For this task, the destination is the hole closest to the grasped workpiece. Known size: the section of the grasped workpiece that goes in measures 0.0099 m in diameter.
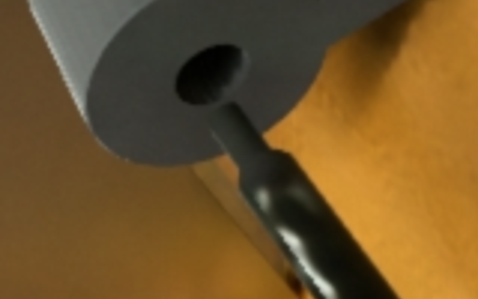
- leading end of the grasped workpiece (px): x=224, y=116
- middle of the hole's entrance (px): x=212, y=75
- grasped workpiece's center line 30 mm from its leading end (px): x=325, y=257
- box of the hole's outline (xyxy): [174, 44, 249, 105]
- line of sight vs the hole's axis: 50°
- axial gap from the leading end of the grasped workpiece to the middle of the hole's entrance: 8.2 mm
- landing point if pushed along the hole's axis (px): x=203, y=81
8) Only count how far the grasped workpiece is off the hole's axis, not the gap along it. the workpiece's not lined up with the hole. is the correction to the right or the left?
to the right
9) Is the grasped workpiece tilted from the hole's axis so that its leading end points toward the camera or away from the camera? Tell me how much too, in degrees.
toward, 4°
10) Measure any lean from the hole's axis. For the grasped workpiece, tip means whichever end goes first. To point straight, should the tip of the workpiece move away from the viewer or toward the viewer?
away
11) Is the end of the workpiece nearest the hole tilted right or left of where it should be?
left
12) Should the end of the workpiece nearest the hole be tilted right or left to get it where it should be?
right
